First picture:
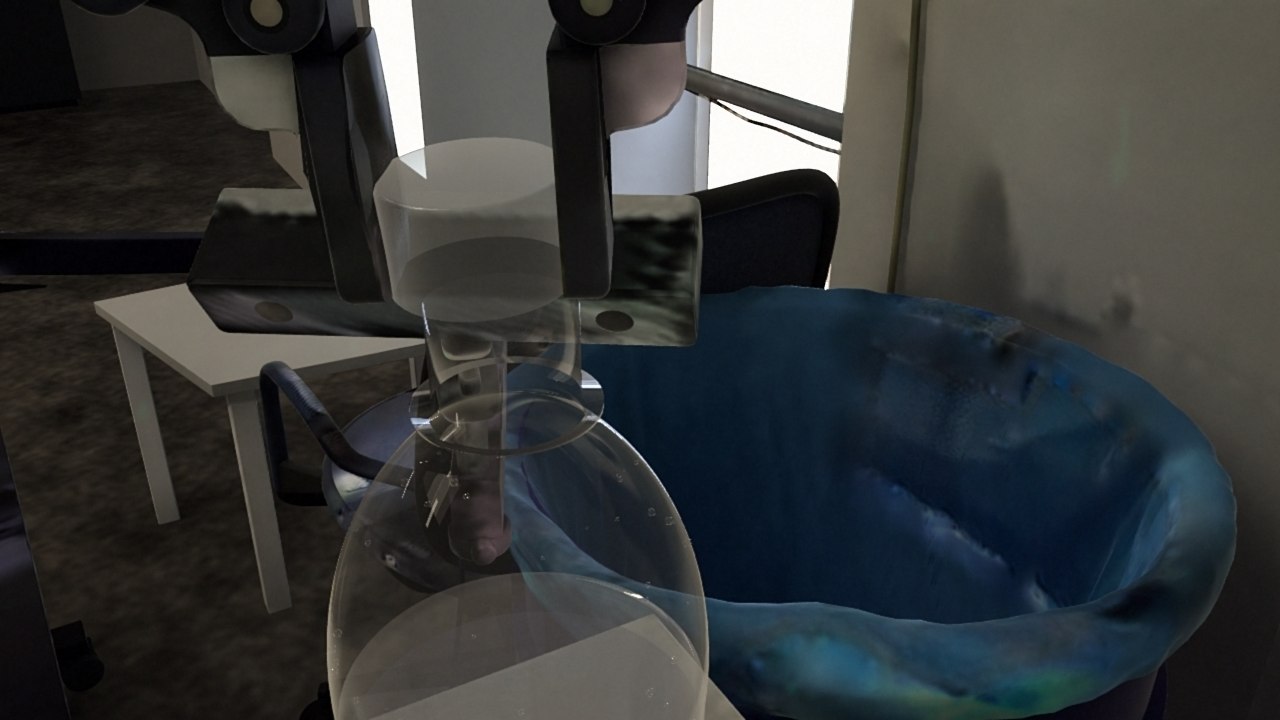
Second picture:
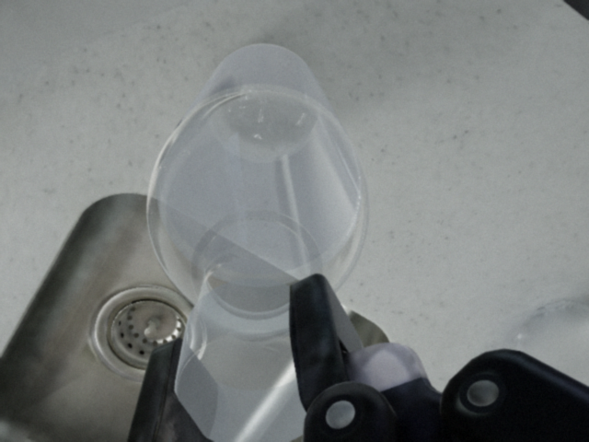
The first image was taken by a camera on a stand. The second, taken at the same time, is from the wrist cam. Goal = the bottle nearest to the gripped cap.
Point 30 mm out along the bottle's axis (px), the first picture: x=496, y=228
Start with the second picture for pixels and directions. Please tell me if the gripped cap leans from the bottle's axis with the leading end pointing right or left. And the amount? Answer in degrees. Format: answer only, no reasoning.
Left, 0.6°
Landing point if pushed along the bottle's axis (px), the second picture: x=256, y=288
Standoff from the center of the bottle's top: 23 mm
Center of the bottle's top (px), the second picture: x=257, y=274
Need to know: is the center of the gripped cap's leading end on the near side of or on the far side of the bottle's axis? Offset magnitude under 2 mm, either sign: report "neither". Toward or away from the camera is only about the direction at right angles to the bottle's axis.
Far side
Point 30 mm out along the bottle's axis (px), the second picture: x=254, y=338
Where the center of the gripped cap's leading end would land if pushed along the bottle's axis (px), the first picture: x=493, y=405
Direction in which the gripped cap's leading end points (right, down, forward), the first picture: [0.04, 0.85, 0.52]
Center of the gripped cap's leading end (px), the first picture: x=484, y=276
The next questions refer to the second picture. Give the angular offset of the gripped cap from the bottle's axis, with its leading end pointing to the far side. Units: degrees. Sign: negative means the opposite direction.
-5.9
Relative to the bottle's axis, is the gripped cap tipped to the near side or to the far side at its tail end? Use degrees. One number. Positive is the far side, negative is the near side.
5.9
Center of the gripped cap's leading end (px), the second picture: x=254, y=337
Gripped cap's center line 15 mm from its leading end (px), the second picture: x=253, y=384
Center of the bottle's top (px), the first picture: x=507, y=396
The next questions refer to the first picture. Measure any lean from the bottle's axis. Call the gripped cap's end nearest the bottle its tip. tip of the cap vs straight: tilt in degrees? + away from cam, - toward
+5.0°
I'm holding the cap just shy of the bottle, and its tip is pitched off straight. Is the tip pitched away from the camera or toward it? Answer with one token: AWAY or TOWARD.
AWAY
